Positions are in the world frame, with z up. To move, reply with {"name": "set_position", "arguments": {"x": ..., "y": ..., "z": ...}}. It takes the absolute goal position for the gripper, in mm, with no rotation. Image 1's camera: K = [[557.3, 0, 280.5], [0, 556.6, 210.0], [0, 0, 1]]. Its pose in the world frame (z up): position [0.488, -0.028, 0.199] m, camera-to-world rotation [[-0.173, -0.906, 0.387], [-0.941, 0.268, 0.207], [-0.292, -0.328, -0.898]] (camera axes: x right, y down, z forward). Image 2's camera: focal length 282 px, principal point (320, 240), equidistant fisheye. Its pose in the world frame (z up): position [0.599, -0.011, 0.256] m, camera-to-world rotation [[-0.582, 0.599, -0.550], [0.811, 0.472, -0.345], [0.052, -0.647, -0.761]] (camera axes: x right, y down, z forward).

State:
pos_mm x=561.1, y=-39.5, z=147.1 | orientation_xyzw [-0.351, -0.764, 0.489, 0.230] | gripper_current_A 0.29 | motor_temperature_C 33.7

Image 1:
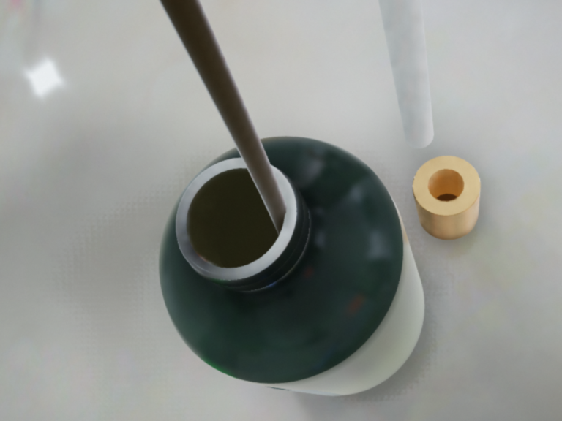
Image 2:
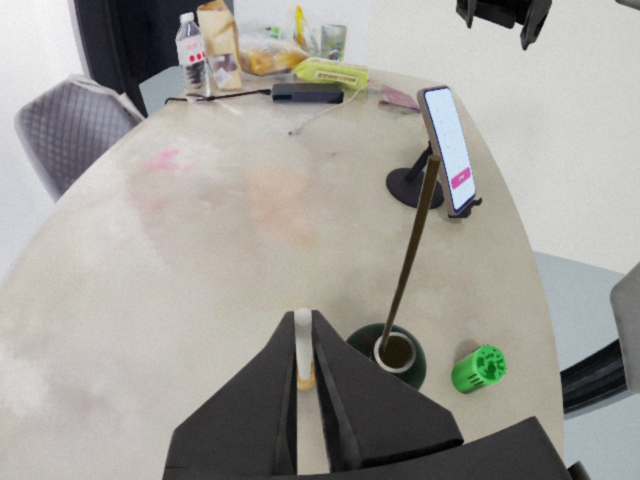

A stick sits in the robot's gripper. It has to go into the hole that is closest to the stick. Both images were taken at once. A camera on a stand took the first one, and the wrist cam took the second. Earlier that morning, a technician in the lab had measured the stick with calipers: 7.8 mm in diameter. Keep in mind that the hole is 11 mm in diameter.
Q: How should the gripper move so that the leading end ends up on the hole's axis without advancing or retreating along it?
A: {"name": "set_position", "arguments": {"x": 554.4, "y": -44.5, "z": 147.1}}
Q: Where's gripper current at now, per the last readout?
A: 0.29 A
